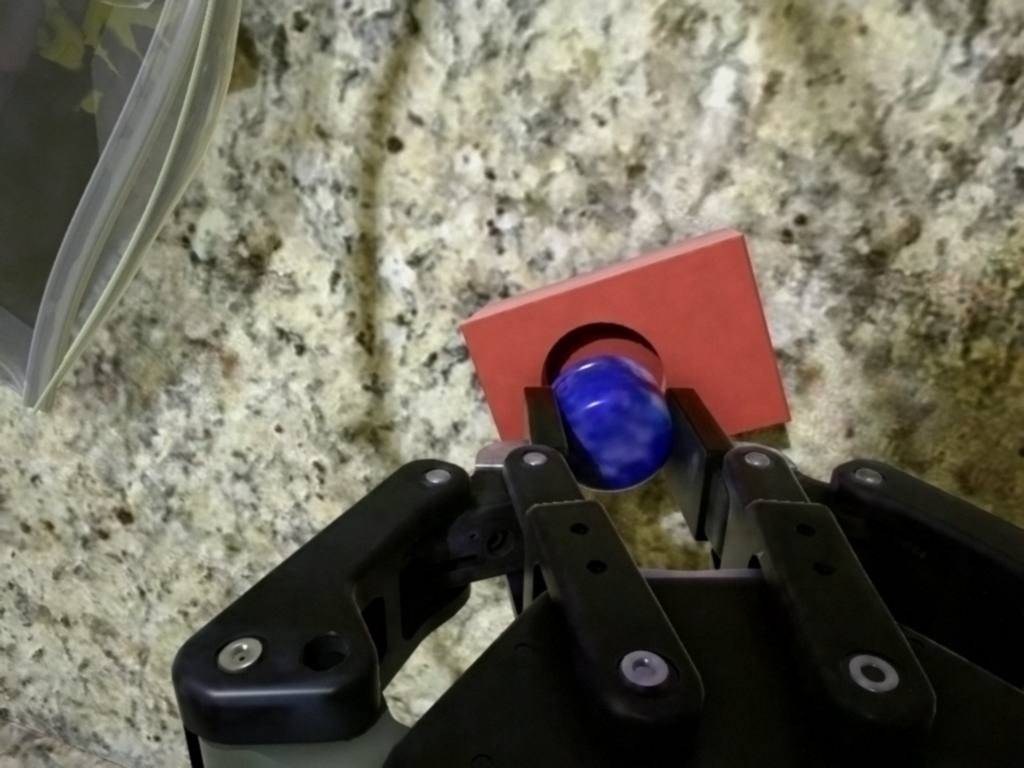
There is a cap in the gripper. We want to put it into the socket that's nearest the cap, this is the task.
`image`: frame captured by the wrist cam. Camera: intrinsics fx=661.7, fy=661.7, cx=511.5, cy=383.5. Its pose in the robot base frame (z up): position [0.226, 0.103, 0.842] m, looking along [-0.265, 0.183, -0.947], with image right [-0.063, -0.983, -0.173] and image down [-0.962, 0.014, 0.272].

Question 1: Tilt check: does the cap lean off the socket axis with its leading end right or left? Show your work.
Leading end at (603, 406)
10 mm back along its center line: (608, 427)
If it were straight, that would be at (601, 418)
The difference has a component of 8.5 px right
At about 4.04 px/mm, that's 8.5 / 4.04 = 2.1 mm
Its tail end leans asin(2.1 / 10) = 12° that way, so its leading end points left
Answer: Left
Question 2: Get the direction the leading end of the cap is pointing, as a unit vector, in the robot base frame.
[0.27, 0.17, -0.95]
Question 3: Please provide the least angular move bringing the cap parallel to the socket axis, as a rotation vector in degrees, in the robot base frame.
[-10, 16, 0]
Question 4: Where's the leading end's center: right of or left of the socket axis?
Right
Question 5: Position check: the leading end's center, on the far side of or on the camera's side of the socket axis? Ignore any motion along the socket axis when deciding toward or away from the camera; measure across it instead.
Far side
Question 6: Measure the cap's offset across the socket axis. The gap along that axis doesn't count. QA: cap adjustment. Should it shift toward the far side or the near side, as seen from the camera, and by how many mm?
Near side, 3.3 mm
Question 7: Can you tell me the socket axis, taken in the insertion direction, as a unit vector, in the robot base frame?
[0.00, 0.00, -1.00]
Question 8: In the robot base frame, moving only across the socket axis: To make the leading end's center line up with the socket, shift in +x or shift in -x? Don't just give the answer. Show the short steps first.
Move right ≈ -1.1 mm, along [-0.17, -0.99, 0.00]
Move away from the camera ≈ -3.3 mm, along [-0.99, 0.17, 0.00]
x: -1.1 × -0.17 + -3.3 × -0.99 = 3.5 mm
Answer: +x
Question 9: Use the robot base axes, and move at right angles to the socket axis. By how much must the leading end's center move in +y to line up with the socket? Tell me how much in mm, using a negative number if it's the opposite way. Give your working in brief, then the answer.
Move right ≈ -1.1 mm, along [-0.17, -0.99, 0.00]
Move away from the camera ≈ -3.3 mm, along [-0.99, 0.17, 0.00]
y: -1.1 × -0.99 + -3.3 × 0.17 = 0.5 mm
Answer: 0.5
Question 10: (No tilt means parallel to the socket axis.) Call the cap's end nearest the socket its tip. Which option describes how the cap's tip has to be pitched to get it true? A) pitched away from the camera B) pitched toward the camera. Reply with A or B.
A
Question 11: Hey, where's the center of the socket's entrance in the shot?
(602, 383)
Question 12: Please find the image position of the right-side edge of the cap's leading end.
(660, 408)
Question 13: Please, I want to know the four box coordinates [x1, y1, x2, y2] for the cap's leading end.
[545, 354, 661, 452]
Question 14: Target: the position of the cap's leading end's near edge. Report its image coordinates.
(614, 354)
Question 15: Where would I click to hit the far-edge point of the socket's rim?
(593, 440)
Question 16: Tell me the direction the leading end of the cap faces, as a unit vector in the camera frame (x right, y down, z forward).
[-0.02, -0.51, 0.86]
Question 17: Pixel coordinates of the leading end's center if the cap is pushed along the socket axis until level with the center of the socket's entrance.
(604, 395)
